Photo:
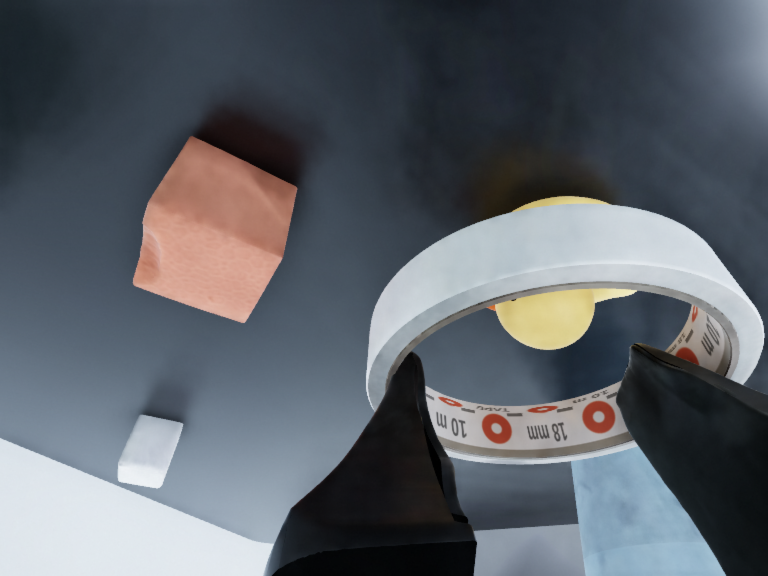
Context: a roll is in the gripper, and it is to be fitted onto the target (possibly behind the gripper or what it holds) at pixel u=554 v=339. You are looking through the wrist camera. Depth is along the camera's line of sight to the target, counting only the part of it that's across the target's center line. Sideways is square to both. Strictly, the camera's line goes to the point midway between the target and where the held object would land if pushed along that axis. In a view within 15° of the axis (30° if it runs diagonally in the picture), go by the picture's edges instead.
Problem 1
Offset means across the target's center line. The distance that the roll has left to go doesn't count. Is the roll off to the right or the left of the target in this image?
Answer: The left
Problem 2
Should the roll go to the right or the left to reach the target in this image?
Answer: The right
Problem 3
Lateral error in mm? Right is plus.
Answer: -5 mm
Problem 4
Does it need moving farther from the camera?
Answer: Yes.
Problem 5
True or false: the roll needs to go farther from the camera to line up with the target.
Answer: True
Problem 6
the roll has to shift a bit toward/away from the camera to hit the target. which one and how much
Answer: away, 7 mm
